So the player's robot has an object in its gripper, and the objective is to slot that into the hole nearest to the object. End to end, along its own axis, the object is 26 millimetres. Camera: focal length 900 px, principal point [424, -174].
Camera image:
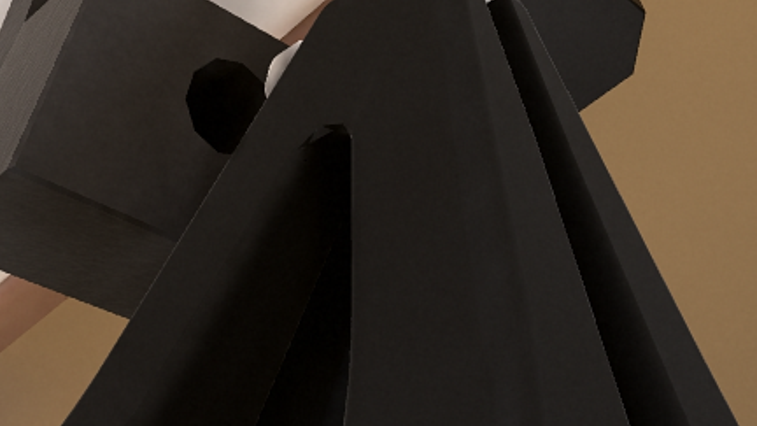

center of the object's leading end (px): [281, 93]
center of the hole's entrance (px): [231, 106]
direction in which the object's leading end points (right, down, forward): [-0.67, 0.50, 0.55]
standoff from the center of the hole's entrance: 16.1 mm
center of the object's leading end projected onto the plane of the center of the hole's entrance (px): [189, 151]
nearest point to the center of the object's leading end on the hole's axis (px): [321, 48]
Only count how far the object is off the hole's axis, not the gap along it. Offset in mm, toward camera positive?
7.4 mm
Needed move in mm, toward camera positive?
-7.4 mm
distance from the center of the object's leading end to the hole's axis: 7.6 mm
